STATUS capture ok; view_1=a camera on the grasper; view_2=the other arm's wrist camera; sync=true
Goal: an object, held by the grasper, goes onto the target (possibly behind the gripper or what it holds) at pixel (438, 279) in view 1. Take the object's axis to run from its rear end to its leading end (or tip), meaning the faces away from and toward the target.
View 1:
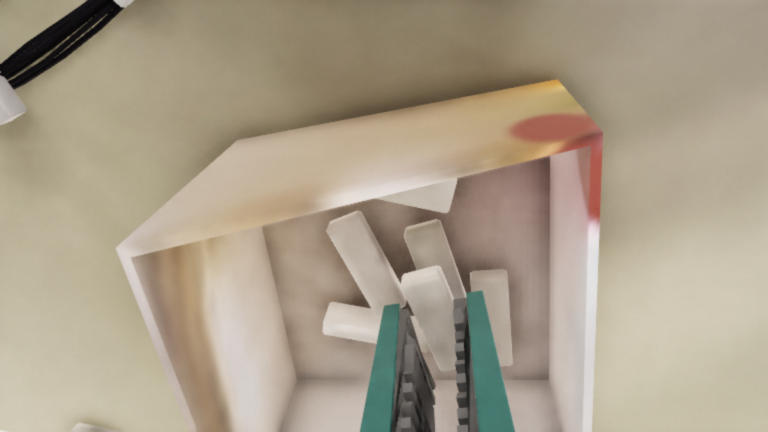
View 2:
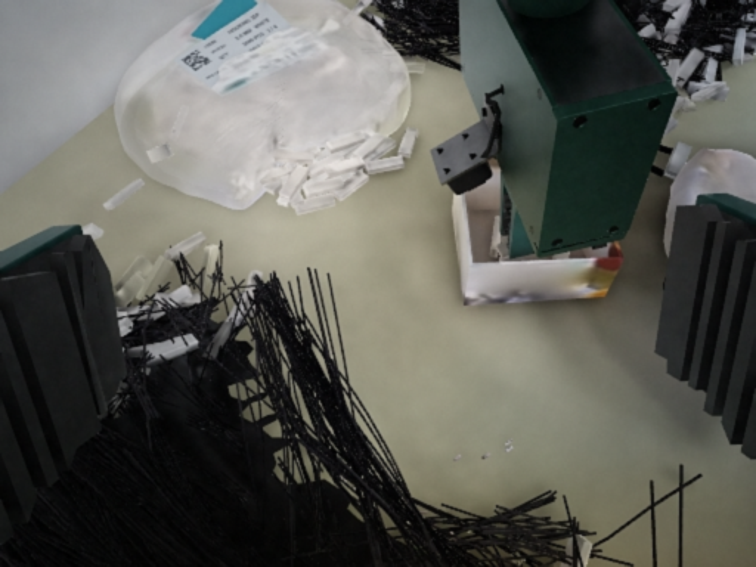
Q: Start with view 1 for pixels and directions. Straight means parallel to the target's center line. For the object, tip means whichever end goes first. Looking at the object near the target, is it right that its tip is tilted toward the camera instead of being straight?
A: Yes

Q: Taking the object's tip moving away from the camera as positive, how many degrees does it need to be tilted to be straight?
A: 5.0°

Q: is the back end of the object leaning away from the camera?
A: yes

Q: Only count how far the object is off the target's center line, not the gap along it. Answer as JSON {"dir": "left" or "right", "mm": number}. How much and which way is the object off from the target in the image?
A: {"dir": "right", "mm": 0.7}

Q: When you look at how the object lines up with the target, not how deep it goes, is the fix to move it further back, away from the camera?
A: No

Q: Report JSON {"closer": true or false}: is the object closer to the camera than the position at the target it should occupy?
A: {"closer": false}
